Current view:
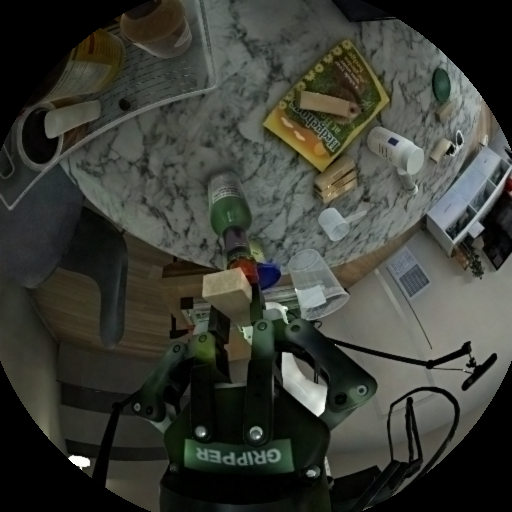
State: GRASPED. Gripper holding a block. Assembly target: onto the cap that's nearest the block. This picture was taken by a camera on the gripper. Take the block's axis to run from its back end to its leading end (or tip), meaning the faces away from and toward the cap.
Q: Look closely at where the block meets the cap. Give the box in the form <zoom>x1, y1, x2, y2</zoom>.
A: <zoom>190, 250, 290, 350</zoom>
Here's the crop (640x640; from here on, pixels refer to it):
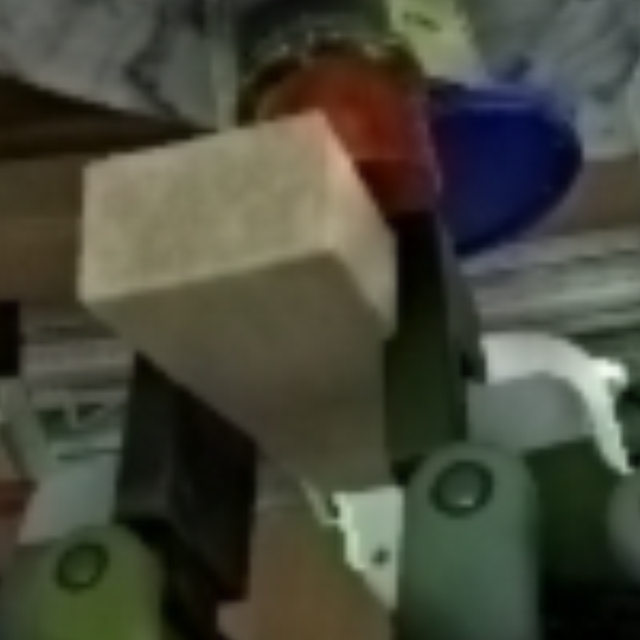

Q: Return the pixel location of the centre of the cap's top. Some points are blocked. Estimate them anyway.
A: [357, 209]

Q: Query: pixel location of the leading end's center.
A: [315, 286]

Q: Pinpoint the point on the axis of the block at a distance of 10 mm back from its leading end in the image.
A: [323, 362]

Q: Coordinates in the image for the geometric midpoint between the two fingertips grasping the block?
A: [316, 286]

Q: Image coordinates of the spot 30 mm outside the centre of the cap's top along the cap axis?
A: [408, 416]

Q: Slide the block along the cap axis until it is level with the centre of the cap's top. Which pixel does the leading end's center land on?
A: [298, 202]

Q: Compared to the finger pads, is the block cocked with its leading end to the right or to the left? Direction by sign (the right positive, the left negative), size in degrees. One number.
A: 1

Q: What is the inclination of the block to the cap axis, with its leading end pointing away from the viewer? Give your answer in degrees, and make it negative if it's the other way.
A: -3

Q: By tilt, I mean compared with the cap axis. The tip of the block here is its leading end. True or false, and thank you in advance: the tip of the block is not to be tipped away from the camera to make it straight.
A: False

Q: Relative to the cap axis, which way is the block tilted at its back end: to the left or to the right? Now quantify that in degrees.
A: 6 degrees left

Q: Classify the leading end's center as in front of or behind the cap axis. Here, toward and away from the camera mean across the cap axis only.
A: In front

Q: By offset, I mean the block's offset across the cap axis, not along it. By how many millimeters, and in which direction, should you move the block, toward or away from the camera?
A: 4.7 mm away from the camera
